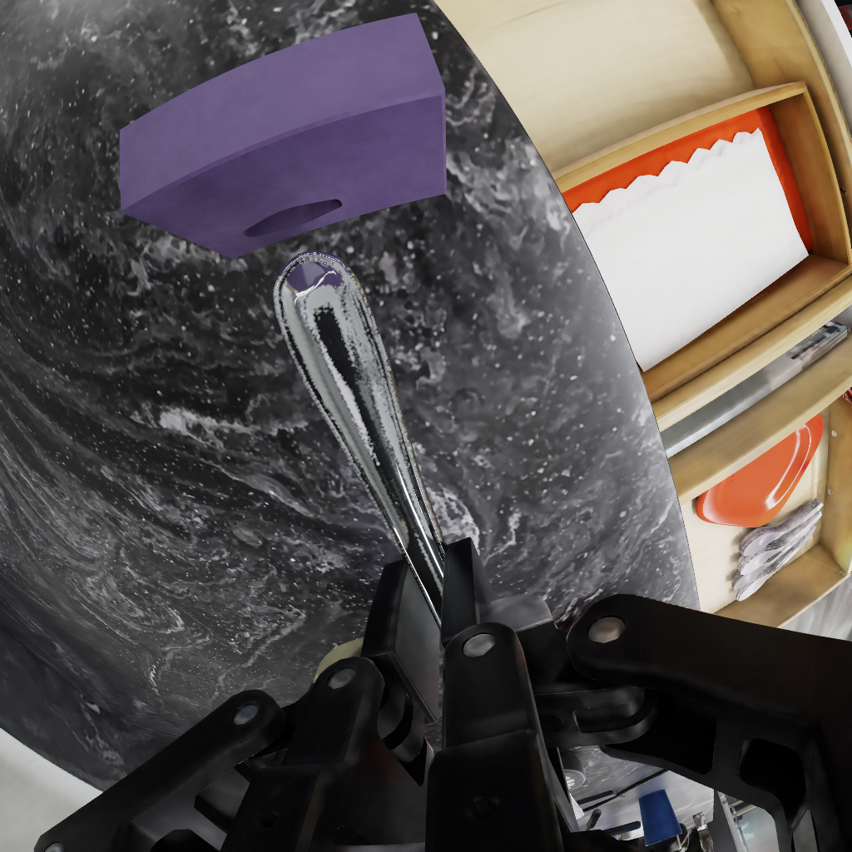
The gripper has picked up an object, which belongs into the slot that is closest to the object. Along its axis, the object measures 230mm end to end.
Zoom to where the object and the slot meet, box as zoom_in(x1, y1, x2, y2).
zoom_in(60, 70, 570, 580)
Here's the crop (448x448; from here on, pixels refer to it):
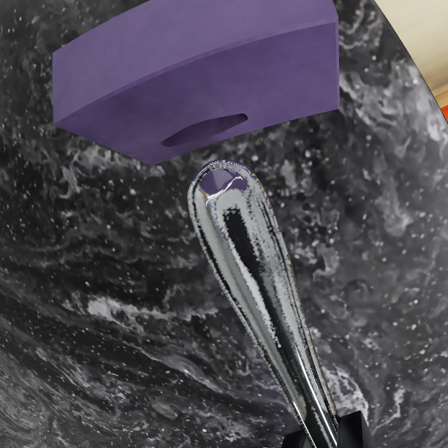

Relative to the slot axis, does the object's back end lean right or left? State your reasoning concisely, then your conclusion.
Leading end at [210, 162]
50 mm back along its center line: [285, 344]
If it were straight, that would be at [257, 354]
The difference has a component of 29.9 px right
At about 3.96 px/mm, that's 29.9 / 3.96 = 7.6 mm
Its back end leans asin(7.6 / 50) = 9° that way, so its leading end points left
=> right

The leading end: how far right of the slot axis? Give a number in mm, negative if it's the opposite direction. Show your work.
Leading end at [210, 162], slot at [203, 130]
Gap along the axis ≈ 6.9 mm
Pushed straight in, it lands at [205, 138]
Its miss has a component of 0.6 px right
Scale that way ≈ 4.02 px/mm
Offset = 0.6 / 4.02 = 0.1 mm
=> 0.1

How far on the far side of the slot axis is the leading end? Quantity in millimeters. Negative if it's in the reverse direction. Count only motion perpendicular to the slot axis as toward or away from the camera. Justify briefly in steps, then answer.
Leading end at [210, 162], slot at [203, 130]
Gap along the axis ≈ 6.9 mm
Pushed straight in, it lands at [205, 138]
Its miss has a component of 8.3 px away from the camera
Scale that way ≈ 1.49 px/mm
Offset = 8.3 / 1.49 = 5.6 mm
=> 5.6

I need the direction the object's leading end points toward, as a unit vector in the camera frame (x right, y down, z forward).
[-0.38, -0.91, -0.16]

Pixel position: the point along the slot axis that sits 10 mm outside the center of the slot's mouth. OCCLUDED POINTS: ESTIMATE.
[211, 167]

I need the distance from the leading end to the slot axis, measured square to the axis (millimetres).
5.6 mm
